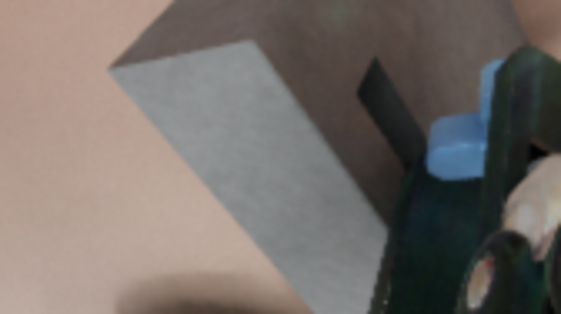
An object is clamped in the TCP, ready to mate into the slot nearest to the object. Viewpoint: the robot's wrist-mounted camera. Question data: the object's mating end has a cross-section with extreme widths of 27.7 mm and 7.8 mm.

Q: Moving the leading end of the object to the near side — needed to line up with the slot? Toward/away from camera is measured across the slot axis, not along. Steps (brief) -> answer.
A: Leading end at (428, 150), slot at (400, 128)
Gap along the axis ≈ 9.0 mm
Pushed straight in, it lands at (387, 155)
Its miss has a component of 15.0 px to the near side
Scale that way ≈ 2.92 px/mm
Offset = 15.0 / 2.92 = 5.1 mm
So: No
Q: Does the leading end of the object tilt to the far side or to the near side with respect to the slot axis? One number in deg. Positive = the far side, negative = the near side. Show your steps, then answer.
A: Leading end at (428, 150)
10 mm back along its center line: (482, 142)
If it were straight, that would be at (477, 144)
The difference has a component of 6.8 px to the far side
At about 2.48 px/mm, that's 6.8 / 2.48 = 2.7 mm
Its back end leans asin(2.7 / 10) = 16° that way, so its leading end points to the near side
So: -16
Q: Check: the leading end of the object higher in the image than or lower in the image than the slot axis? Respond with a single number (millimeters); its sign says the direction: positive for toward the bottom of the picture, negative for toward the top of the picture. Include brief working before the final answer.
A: Leading end at (428, 150), slot at (400, 128)
Gap along the axis ≈ 9.0 mm
Pushed straight in, it lands at (387, 155)
Its miss has a component of 25.1 px toward the bottom of the picture
Scale that way ≈ 5.55 px/mm
Offset = 25.1 / 5.55 = 4.5 mm
So: 4.5
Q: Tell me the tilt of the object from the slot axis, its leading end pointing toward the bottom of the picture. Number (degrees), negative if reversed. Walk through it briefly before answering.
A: Leading end at (428, 150)
10 mm back along its center line: (482, 142)
If it were straight, that would be at (477, 144)
The difference has a component of 0.8 px toward the top of the picture
At about 5.93 px/mm, that's 0.8 / 5.93 = 0.1 mm
Its back end leans asin(0.1 / 10) = 1° that way, so its leading end points toward the bottom of the picture
So: 1
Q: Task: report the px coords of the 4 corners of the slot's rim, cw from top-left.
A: (375, 55), (438, 158), (425, 199), (355, 93)
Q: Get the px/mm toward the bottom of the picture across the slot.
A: 5.4
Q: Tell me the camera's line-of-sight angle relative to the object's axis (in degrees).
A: 76
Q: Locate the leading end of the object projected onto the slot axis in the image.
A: (440, 122)
